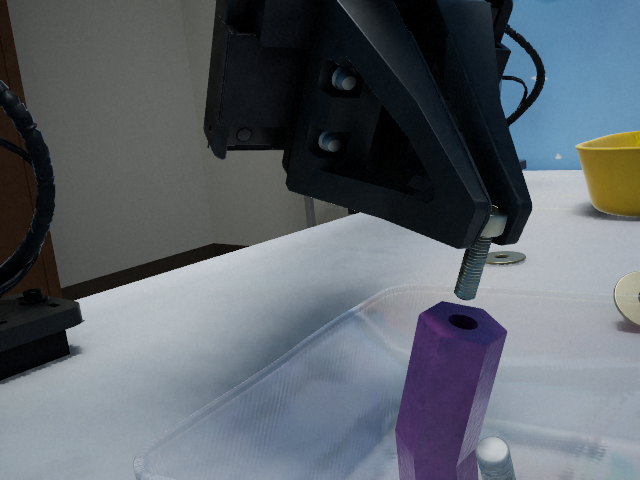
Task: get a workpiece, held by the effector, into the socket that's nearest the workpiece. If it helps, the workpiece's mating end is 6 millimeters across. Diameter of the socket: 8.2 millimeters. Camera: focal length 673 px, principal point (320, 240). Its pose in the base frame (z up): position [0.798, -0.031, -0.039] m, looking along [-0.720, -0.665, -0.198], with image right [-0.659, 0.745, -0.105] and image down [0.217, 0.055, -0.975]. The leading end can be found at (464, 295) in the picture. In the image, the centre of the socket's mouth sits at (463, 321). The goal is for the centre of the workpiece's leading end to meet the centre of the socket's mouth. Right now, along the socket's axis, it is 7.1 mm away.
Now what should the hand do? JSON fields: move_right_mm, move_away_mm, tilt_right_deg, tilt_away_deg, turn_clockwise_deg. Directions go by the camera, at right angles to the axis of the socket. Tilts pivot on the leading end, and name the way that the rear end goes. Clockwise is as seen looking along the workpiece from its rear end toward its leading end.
{"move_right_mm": 1.4, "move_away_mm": -1.4, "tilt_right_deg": -2, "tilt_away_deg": 4, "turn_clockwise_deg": 0}

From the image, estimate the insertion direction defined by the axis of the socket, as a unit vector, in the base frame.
[0.00, -0.30, -0.95]

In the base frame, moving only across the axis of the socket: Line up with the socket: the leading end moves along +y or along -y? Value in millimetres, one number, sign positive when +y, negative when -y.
2
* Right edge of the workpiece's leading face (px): (474, 298)
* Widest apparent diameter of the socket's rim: 31 px
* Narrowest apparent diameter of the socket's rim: 14 px
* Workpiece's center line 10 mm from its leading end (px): (472, 264)
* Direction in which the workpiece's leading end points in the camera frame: [-0.14, 0.88, 0.46]
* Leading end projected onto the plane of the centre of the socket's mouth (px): (458, 318)
